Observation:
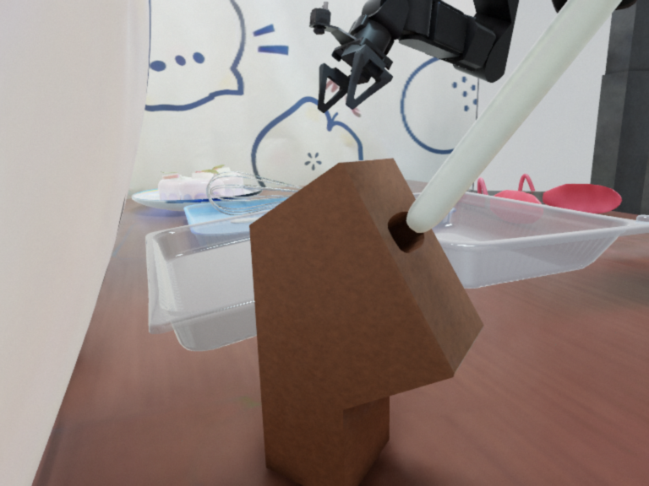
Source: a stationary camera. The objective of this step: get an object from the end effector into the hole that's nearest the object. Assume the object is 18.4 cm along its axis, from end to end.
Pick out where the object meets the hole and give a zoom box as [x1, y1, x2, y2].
[289, 0, 649, 360]
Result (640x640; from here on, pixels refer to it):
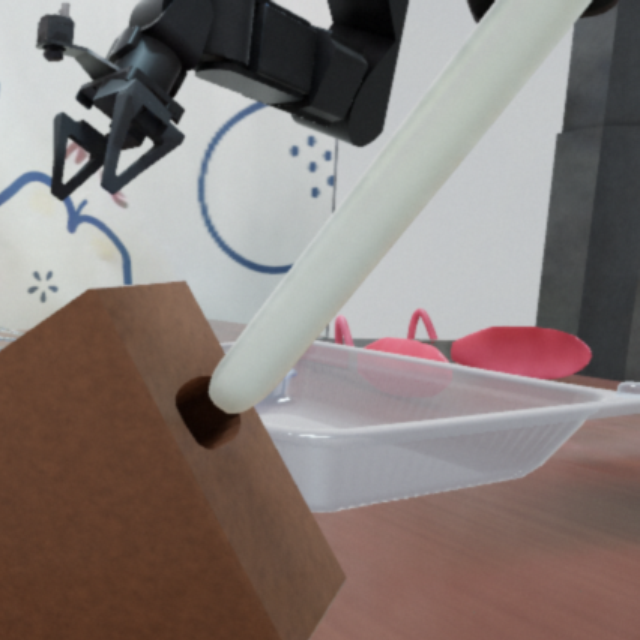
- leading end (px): [224, 405]
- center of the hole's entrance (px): [210, 411]
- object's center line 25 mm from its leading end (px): [331, 267]
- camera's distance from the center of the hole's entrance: 12.4 cm
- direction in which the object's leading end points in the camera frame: [-0.47, 0.72, 0.51]
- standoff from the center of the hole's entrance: 3 mm
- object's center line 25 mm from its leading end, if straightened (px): [381, 322]
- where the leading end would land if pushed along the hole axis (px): [206, 414]
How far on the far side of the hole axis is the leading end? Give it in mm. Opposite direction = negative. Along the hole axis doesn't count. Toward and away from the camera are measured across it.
-2
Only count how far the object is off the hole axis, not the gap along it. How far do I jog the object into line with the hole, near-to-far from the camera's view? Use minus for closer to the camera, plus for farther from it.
+2 mm
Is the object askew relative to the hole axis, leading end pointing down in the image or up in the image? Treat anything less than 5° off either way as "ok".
down
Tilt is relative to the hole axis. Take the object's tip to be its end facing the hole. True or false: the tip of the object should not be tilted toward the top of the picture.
False
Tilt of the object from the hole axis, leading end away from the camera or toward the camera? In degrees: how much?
away, 2°
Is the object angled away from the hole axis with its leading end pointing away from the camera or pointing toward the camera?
away
